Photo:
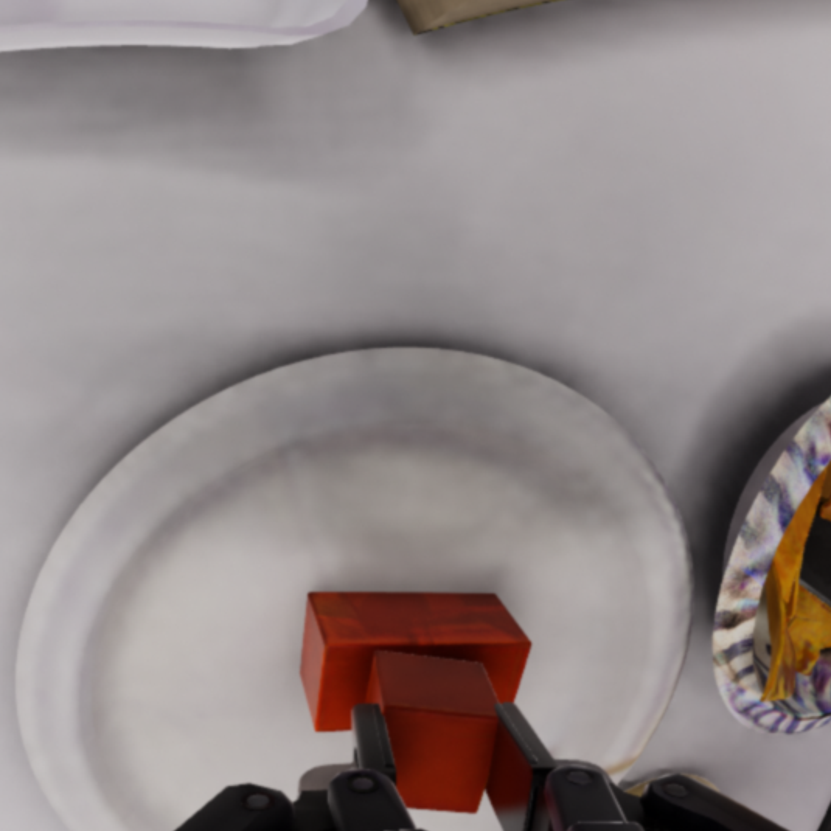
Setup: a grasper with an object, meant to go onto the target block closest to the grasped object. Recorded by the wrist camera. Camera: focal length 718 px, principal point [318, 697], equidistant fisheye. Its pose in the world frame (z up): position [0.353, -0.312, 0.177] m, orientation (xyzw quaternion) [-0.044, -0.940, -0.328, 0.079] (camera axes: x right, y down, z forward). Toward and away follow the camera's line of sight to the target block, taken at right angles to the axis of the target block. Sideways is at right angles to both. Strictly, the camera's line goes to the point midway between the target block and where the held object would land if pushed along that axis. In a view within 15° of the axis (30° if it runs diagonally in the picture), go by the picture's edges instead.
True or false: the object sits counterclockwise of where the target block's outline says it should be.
False.
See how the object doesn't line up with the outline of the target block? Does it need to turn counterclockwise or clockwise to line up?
counterclockwise
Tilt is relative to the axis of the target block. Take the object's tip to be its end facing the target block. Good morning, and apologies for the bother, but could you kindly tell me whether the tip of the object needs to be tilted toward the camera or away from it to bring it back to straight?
Toward
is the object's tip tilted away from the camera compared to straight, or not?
yes
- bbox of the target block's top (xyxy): [314, 642, 534, 733]
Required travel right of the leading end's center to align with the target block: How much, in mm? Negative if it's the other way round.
+3
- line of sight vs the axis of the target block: 42 degrees
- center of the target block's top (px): [425, 688]
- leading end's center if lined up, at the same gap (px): [430, 699]
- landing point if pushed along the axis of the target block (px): [413, 691]
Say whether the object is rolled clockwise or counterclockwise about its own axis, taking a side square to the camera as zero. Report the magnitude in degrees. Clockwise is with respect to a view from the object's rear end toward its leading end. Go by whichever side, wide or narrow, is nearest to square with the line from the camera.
clockwise, 23 degrees
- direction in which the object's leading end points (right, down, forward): [-0.01, -0.51, 0.86]
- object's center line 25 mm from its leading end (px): [432, 757]
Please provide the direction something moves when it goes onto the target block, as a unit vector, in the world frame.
[0.00, 0.00, -1.00]
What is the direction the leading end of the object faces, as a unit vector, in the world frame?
[-0.16, 0.14, -0.98]
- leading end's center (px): [419, 702]
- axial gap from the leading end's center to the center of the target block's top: 5 mm
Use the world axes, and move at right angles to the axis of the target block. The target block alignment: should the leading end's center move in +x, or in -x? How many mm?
-x, 3 mm
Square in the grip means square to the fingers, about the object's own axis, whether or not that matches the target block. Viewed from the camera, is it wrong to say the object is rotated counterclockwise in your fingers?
Yes
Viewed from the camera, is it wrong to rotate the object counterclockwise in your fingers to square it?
No
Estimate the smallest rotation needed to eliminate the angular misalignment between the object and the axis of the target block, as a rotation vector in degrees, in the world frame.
[-8, -9, 0]
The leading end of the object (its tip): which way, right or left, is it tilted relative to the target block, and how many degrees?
Right, 6°
